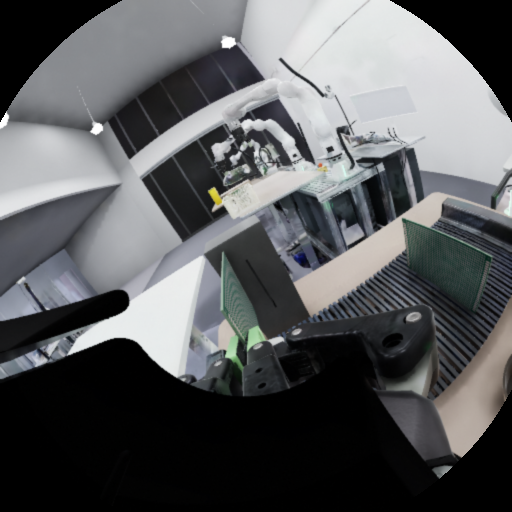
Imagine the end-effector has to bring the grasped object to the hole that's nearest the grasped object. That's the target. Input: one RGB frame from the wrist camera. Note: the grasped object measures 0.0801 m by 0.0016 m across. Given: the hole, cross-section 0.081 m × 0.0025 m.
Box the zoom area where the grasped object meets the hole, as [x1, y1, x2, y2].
[130, 190, 320, 380]
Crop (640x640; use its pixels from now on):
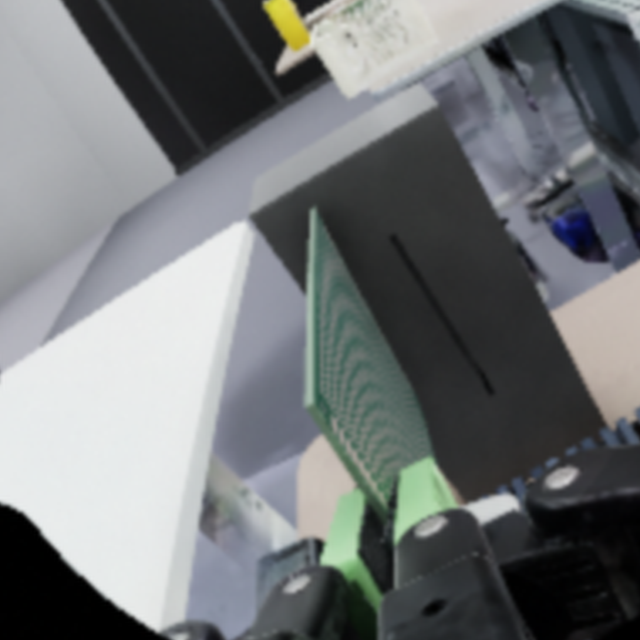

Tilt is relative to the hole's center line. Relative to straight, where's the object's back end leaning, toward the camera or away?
It's leaning toward the camera.

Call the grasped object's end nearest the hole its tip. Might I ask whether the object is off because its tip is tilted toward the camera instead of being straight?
No

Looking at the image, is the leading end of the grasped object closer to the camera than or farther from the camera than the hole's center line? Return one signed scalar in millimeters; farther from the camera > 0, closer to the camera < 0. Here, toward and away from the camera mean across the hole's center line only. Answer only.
-17.5

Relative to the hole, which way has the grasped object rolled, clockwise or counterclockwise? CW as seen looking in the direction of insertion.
clockwise

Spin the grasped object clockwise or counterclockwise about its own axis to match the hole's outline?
counterclockwise
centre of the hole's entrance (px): (446, 322)
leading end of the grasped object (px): (367, 311)
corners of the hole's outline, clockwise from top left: (388, 237), (394, 233), (495, 393), (490, 396)
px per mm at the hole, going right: 2.8
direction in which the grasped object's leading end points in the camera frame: [-0.15, -0.27, 0.95]
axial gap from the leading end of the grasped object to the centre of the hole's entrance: 6.3 mm
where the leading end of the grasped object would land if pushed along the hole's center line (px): (365, 302)
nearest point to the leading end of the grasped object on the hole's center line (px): (450, 331)
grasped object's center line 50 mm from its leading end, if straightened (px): (385, 401)
